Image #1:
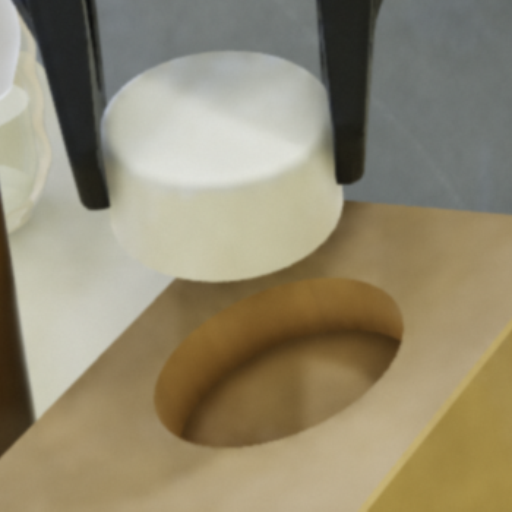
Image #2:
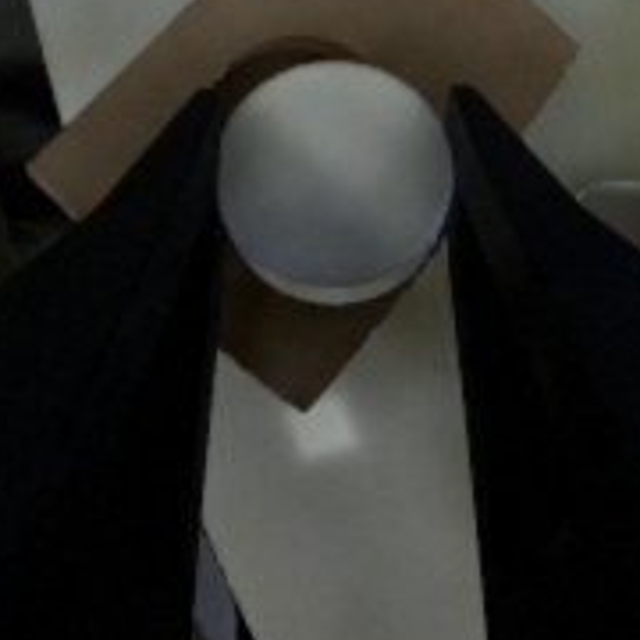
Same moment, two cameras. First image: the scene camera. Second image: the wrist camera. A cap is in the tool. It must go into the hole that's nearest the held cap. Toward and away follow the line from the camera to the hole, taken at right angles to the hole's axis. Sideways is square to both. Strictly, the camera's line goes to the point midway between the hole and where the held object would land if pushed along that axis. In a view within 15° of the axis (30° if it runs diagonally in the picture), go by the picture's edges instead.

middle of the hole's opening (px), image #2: (305, 136)

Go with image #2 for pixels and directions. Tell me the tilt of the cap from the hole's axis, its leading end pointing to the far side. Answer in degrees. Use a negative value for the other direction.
9.5

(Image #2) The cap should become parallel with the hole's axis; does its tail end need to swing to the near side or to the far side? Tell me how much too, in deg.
far side, 9.5 degrees
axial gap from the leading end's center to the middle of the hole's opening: 17.5 mm
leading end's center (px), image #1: (225, 205)
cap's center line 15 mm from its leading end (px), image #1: (215, 113)
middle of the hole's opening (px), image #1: (276, 358)
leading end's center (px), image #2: (334, 197)

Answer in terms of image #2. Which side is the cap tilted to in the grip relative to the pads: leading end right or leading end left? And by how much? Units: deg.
right, 0.2 degrees

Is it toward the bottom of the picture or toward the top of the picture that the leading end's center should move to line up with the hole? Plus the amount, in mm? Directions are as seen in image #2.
up, 10.1 mm

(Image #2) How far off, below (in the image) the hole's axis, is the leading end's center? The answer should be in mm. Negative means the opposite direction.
10.1
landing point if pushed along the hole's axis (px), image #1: (272, 310)
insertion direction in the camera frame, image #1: [0.38, 0.82, 0.43]
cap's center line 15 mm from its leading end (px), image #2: (333, 167)
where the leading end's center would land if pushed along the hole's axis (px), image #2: (305, 207)
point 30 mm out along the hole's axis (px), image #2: (359, 100)
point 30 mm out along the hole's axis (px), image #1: (192, 170)

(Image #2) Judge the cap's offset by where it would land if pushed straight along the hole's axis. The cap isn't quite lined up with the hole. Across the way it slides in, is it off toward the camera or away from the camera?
toward

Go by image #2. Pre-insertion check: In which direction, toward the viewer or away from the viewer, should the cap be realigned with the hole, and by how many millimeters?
Away from the viewer, 5.5 mm

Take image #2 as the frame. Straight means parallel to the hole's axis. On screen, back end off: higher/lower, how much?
Higher, 15.2°
